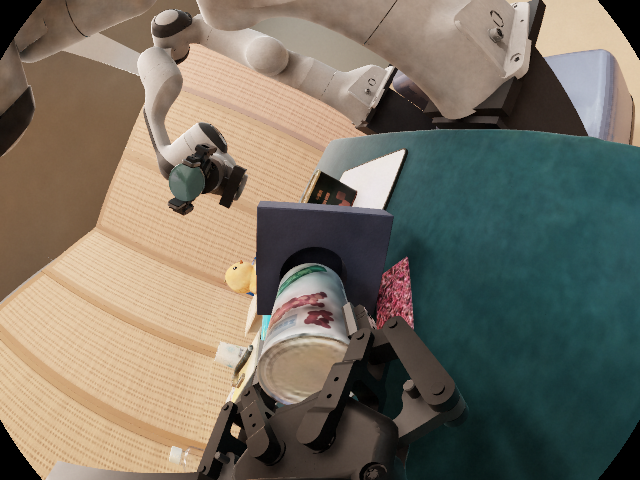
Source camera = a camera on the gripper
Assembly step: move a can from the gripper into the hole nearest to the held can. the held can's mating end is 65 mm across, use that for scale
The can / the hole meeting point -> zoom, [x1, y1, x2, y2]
[140, 180, 400, 440]
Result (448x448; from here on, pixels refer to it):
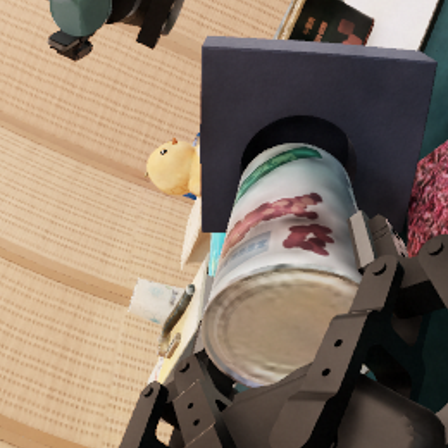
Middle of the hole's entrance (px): [299, 170]
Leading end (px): [295, 196]
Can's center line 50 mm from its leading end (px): [295, 243]
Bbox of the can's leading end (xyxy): [239, 143, 351, 243]
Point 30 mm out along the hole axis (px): [305, 197]
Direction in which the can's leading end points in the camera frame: [-0.03, -0.25, 0.97]
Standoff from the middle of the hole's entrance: 12.9 mm
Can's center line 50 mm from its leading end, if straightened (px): [306, 250]
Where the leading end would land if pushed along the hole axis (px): [292, 185]
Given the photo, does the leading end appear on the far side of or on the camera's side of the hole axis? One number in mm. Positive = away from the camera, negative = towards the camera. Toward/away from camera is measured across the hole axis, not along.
8.9
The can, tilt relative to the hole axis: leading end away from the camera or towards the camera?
Away
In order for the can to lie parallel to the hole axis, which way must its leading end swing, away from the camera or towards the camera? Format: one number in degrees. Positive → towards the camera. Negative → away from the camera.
6
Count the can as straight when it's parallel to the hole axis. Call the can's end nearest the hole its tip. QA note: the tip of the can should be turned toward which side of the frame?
Left
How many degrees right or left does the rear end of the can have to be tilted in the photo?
5° right.
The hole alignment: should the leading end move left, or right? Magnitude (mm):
Right, 5.6 mm
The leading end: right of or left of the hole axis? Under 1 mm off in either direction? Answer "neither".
Left
